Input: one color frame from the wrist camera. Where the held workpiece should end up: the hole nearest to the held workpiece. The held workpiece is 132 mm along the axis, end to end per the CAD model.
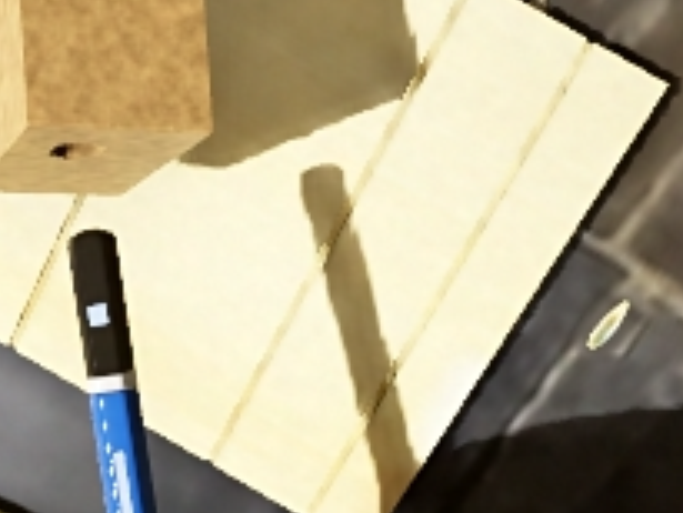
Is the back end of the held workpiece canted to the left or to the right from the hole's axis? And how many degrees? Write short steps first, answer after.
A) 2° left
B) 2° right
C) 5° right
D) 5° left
Leading end at [89, 229]
30 mm back along its center line: [117, 417]
If it were straight, that would be at [101, 420]
The difference has a component of 16.6 px to the right
At about 6.34 px/mm, that's 16.6 / 6.34 = 2.6 mm
Its back end leans asin(2.6 / 30) = 5° that way, so its leading end points to the left
So: C

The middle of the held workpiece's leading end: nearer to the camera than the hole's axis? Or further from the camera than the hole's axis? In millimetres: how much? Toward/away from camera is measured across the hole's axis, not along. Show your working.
Leading end at [89, 229], hole at [77, 151]
Gap along the axis ≈ 11.6 mm
Pushed straight in, it lands at [85, 156]
Its miss has a component of 6.3 px further from the camera
Scale that way ≈ 1.75 px/mm
Offset = 6.3 / 1.75 = 3.6 mm
So: Further, 3.6 mm
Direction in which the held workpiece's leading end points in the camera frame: [-0.15, -0.99, -0.07]
